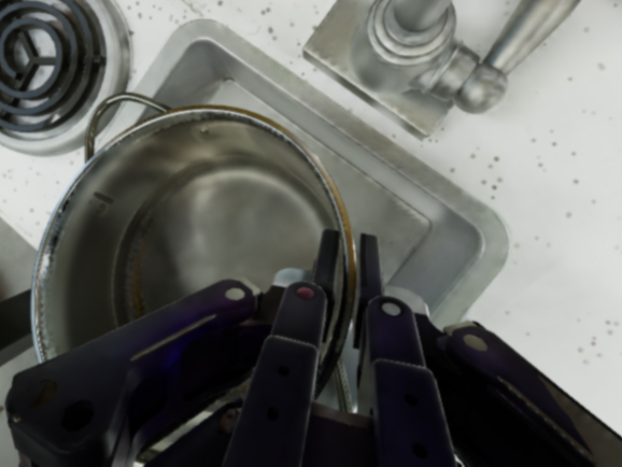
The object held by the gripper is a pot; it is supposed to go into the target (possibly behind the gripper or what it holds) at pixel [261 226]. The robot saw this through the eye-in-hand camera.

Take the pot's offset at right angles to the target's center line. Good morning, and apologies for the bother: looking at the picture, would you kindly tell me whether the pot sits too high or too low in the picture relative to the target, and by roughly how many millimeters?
Too low, by 14.6 mm

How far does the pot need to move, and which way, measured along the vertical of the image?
14.6 mm toward the top

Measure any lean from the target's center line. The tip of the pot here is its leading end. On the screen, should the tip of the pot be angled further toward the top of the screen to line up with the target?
Yes

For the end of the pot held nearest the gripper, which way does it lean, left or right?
left

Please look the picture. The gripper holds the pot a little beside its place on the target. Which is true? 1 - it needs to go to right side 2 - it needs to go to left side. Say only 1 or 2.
1

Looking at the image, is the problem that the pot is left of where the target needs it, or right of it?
It's left of it.

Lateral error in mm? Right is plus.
-7.4 mm
